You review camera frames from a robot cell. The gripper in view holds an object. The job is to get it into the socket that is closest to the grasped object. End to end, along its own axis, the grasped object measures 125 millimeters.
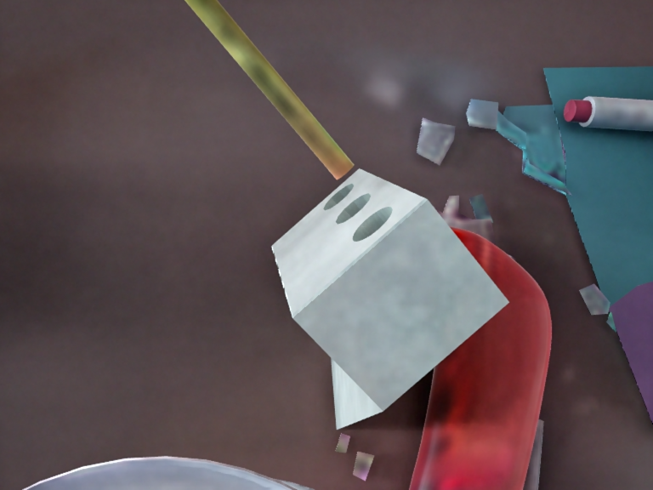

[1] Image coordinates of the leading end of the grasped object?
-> (345, 172)

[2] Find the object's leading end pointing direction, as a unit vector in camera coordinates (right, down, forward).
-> [0.64, 0.73, 0.22]

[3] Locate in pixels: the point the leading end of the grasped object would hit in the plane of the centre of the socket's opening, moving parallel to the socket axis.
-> (365, 196)

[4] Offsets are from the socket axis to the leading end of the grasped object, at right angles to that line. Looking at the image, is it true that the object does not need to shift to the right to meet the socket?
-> Yes

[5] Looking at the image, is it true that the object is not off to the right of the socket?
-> No

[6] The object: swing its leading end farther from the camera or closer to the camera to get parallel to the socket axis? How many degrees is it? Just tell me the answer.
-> 4° farther

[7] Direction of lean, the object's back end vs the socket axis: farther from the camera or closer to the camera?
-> farther
